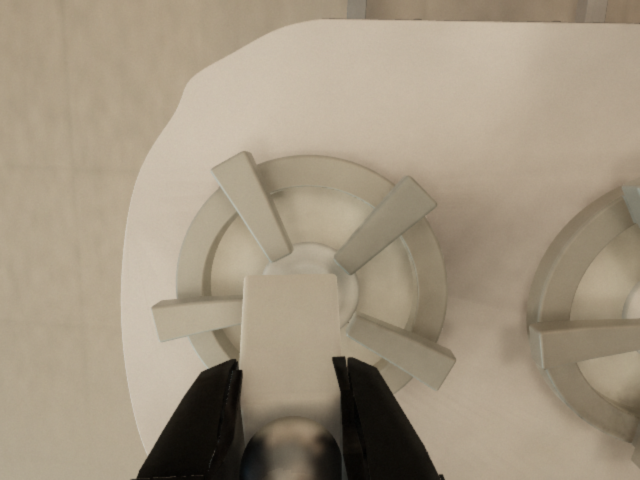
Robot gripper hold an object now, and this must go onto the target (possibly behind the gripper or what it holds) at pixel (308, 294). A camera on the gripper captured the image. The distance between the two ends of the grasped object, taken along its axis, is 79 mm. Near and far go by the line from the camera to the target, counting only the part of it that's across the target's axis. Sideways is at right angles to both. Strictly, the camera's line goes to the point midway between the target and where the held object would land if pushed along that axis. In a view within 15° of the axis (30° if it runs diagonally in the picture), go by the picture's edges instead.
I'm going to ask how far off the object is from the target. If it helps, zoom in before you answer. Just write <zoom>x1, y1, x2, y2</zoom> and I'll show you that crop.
<zoom>90, 120, 450, 480</zoom>
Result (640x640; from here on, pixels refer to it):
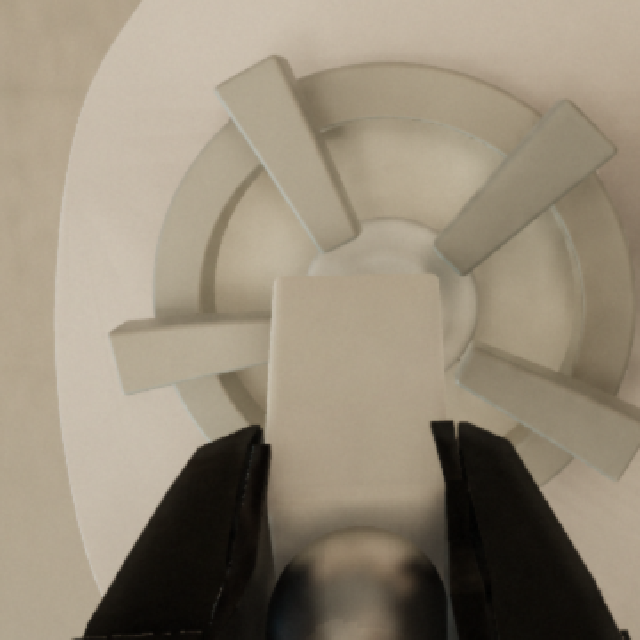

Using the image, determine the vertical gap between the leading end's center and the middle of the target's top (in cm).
2.6 cm

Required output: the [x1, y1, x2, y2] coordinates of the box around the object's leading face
[273, 271, 438, 409]

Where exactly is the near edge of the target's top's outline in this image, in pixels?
(411, 250)

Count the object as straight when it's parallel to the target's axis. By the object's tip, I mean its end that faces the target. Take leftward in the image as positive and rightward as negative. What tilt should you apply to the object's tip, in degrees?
-13°

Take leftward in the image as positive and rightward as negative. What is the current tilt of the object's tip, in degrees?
13°

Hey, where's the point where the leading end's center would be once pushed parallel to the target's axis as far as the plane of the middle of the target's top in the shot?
(372, 308)

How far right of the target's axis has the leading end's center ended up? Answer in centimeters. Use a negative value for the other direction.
-0.4

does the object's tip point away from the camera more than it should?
no

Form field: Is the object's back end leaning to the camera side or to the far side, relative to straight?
The back end leans 10° to the far side.

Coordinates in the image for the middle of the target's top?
(388, 310)

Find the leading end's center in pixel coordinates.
(357, 343)

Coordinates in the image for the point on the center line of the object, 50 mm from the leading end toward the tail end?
(358, 518)

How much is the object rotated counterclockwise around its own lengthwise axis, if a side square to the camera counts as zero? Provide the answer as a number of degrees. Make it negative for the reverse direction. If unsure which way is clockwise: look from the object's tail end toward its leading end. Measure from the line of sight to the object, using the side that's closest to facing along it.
+1

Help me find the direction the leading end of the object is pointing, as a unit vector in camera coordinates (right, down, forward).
[-0.07, -0.39, 0.92]

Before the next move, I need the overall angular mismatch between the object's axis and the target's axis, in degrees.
16 degrees
